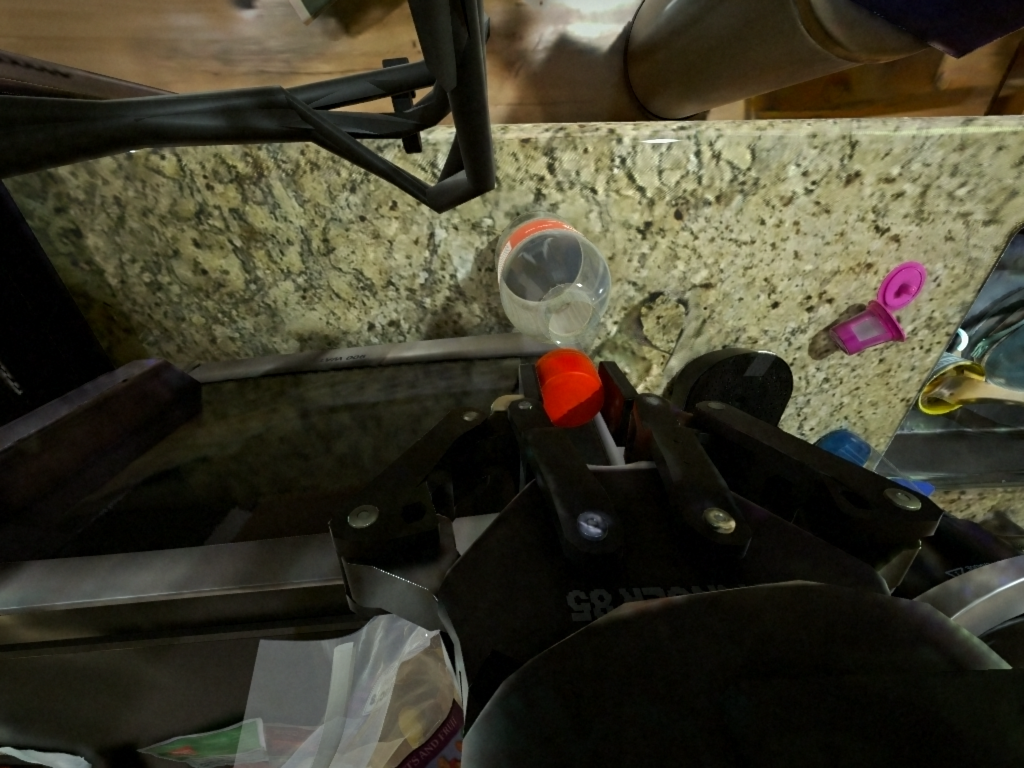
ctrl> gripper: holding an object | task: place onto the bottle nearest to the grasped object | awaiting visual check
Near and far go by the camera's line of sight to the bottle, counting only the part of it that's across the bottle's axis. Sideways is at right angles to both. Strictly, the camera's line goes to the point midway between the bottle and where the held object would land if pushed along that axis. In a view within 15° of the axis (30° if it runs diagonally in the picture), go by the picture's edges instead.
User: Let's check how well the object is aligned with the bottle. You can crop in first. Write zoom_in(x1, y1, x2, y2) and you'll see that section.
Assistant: zoom_in(420, 270, 650, 500)
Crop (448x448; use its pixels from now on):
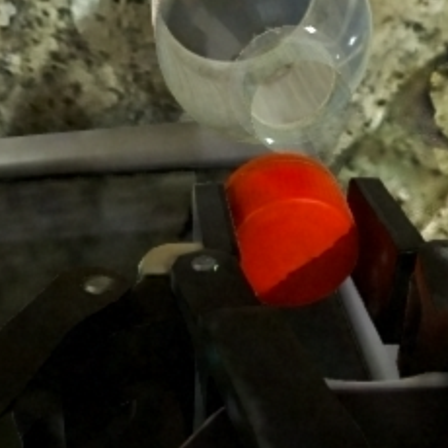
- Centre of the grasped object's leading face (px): [279, 209]

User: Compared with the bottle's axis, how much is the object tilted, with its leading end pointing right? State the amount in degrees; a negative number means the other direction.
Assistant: 1
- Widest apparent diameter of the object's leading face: 127 px
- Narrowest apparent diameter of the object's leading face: 107 px
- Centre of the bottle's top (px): [290, 88]

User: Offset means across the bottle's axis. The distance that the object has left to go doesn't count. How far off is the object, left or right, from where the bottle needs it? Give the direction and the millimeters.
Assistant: 14.3 mm left

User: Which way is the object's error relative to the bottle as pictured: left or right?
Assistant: Left

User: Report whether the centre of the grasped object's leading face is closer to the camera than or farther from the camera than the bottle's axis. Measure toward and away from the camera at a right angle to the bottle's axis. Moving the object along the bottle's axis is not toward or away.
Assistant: Farther

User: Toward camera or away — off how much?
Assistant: 13.0 mm away from the camera.
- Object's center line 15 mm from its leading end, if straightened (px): [290, 242]
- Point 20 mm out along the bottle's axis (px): [304, 115]
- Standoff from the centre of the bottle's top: 34.6 mm
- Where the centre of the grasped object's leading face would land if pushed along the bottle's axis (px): [258, 150]
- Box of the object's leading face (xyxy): [216, 152, 341, 261]
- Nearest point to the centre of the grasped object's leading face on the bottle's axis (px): [317, 139]
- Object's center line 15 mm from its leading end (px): [290, 244]
